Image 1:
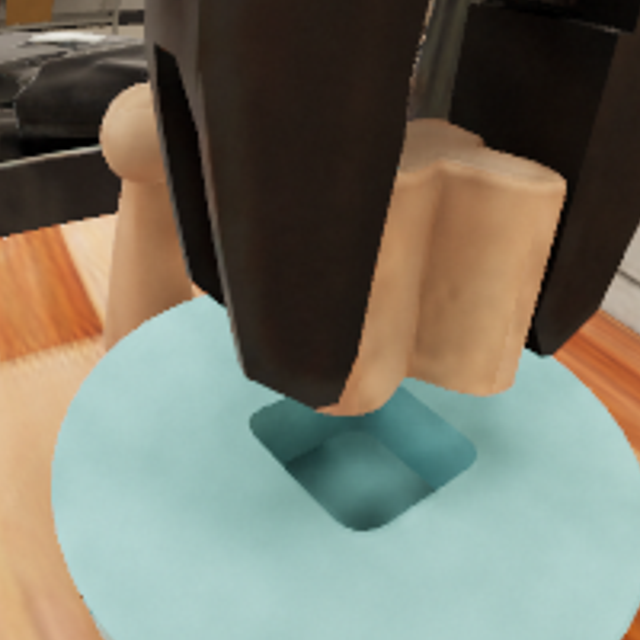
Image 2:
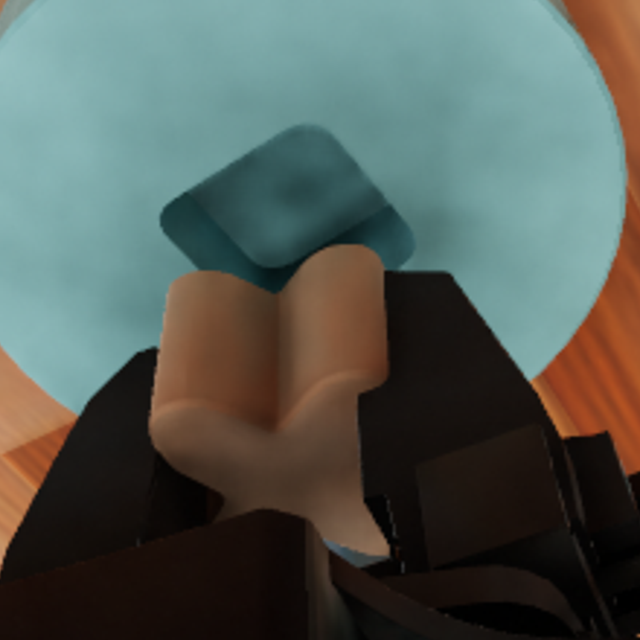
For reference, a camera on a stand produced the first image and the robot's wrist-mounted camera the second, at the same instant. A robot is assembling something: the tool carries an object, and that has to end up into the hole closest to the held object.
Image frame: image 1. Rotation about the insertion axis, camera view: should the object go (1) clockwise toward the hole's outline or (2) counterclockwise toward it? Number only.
2
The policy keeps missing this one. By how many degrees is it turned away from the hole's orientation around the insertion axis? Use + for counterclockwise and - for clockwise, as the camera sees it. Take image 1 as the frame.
-22.8°
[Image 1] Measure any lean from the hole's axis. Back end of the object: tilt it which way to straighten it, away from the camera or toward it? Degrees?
Toward the camera, 4.1°
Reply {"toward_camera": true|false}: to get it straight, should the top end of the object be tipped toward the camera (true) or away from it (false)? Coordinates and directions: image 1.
{"toward_camera": true}
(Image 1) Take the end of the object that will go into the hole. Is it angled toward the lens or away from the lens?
Toward the lens
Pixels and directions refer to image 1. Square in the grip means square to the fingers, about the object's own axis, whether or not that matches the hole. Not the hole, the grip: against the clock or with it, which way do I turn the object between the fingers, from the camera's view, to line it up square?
against
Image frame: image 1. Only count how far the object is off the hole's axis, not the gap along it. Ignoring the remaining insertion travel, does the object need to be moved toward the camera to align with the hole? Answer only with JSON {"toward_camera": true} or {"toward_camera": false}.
{"toward_camera": false}
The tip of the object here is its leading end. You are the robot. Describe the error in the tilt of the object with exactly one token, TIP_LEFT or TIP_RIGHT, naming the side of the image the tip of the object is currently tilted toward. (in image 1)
TIP_RIGHT
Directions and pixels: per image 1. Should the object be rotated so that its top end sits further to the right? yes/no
yes
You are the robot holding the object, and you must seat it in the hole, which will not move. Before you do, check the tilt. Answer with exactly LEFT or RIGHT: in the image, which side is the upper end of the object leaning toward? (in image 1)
LEFT
